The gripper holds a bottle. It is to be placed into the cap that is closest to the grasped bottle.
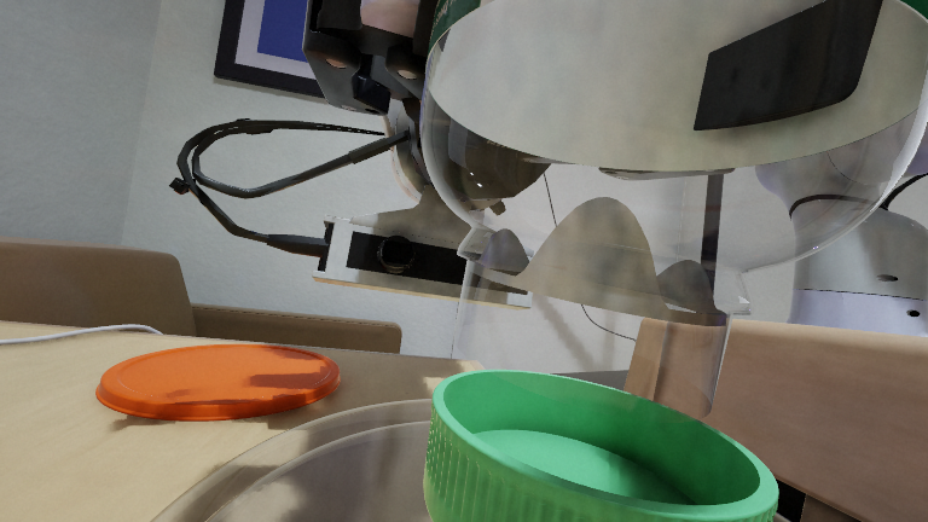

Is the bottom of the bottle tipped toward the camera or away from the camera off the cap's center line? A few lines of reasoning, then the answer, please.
Bottom at [569, 357]
50 mm back along its center line: [618, 121]
If it were straight, that would be at [597, 128]
The difference has a component of 7.8 px toward the camera
At about 2.1 px/mm, that's 7.8 / 2.1 = 3.7 mm
Its top leans asin(3.7 / 50) = 4° that way, so its bottom points away from the camera
Answer: away

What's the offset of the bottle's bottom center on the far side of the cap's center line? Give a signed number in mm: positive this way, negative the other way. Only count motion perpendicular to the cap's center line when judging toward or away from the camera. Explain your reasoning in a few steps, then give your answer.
Bottom at [569, 357], cap at [579, 416]
Gap along the axis ≈ 10.4 mm
Pushed straight in, it lands at [563, 406]
Its miss has a component of 5.5 px away from the camera
Scale that way ≈ 1.6 px/mm
Offset = 5.5 / 1.6 = 3.4 mm
Answer: 3.4

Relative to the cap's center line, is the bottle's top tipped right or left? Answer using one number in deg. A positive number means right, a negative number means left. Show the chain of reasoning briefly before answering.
Bottom at [569, 357]
50 mm back along its center line: [618, 121]
If it were straight, that would be at [597, 128]
The difference has a component of 20.5 px right
At about 5.08 px/mm, that's 20.5 / 5.08 = 4.0 mm
Its top leans asin(4.0 / 50) = 5° that way, so its bottom points left
Answer: 5

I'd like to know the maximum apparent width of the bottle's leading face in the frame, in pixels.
268 px

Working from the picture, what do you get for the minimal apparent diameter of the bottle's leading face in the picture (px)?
69 px

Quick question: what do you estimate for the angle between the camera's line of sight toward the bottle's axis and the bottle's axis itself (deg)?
75 degrees

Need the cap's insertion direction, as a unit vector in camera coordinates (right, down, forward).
[-0.13, 0.99, -0.03]

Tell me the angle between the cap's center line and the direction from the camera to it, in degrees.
72 degrees

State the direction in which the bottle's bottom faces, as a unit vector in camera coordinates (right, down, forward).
[-0.18, 0.98, 0.06]

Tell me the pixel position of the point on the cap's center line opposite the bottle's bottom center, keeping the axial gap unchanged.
[586, 364]
